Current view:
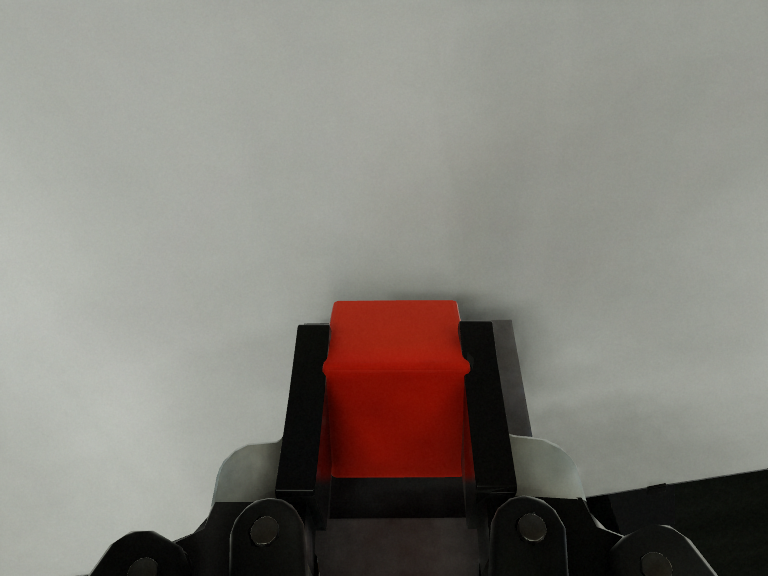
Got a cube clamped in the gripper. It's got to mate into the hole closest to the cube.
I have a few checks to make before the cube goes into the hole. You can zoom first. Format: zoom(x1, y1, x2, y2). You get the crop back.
zoom(280, 236, 620, 576)
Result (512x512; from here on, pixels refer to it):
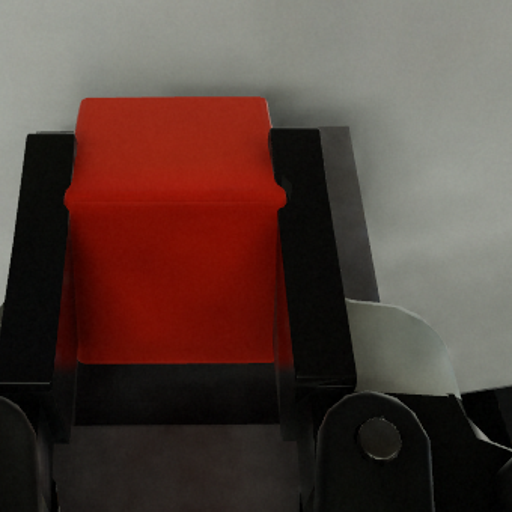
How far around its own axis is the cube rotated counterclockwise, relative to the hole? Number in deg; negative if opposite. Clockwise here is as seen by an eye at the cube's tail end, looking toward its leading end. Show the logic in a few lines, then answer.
Across its leading end, its midline runs from [82, 301] to [270, 300]
Matched to the hole, that would run from [82, 301] to [270, 300]
So it's rolled about 0°
So: 0
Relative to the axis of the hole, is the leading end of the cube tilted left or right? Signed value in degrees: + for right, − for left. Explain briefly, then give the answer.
Leading end at [176, 300]
20 mm back along its center line: [175, 195]
If it were straight, that would be at [173, 236]
The difference has a component of 3.0 px right
At about 6.85 px/mm, that's 3.0 / 6.85 = 0.4 mm
Its tail end leans asin(0.4 / 20) = 1° that way, so its leading end points left
So: -1
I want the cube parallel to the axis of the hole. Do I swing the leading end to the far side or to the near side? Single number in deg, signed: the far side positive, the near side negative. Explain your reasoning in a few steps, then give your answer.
Leading end at [176, 300]
20 mm back along its center line: [175, 195]
If it were straight, that would be at [173, 236]
The difference has a component of 46.6 px to the far side
At about 5.88 px/mm, that's 46.6 / 5.88 = 7.9 mm
Its tail end leans asin(7.9 / 20) = 23° that way, so its leading end points to the near side
So: 23
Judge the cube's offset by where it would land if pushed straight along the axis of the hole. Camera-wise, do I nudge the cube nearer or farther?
farther
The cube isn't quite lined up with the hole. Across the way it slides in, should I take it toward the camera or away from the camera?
away
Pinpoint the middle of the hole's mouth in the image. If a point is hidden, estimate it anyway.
[175, 317]
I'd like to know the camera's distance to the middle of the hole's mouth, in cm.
15.0 cm
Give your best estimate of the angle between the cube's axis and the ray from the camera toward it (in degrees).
50
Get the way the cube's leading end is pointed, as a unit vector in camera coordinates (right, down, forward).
[0.02, 0.90, 0.43]
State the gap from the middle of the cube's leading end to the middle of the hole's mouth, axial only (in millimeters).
7.2
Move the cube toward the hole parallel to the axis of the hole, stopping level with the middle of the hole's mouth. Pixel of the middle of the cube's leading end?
[177, 320]
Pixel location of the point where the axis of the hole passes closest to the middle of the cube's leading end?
[174, 297]
